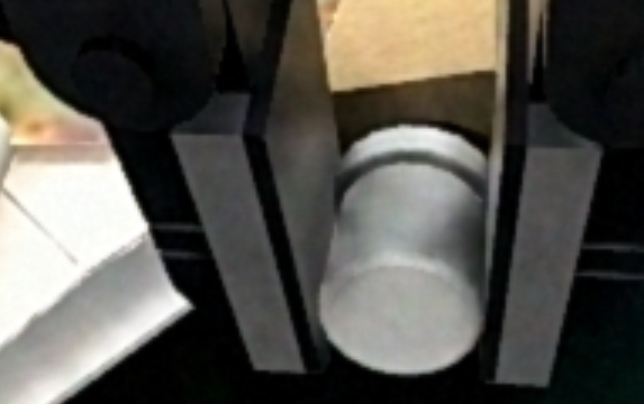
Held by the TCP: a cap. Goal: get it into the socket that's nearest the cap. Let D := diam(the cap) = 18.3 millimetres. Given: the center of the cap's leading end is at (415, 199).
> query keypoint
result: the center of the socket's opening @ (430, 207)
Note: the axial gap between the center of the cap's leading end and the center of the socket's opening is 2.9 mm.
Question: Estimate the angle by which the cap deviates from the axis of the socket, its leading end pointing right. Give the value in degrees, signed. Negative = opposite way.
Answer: 0

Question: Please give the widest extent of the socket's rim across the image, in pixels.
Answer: 201 px

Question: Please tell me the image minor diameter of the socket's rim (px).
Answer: 163 px

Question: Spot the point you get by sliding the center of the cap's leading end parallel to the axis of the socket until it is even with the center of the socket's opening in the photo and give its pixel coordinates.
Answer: (417, 183)

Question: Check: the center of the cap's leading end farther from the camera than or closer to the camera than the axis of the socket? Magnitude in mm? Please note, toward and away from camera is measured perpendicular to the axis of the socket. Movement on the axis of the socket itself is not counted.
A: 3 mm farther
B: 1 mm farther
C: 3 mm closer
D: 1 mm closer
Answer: C

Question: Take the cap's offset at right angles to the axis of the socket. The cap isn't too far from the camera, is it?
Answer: No, it isn't.

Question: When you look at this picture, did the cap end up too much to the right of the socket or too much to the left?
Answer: left

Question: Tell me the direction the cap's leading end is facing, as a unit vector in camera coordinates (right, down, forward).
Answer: [0.09, -0.66, 0.75]

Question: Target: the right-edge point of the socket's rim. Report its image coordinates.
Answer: (531, 218)

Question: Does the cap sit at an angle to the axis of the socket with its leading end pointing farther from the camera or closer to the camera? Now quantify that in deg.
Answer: Closer, 1 deg

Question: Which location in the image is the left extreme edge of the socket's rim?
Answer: (330, 197)
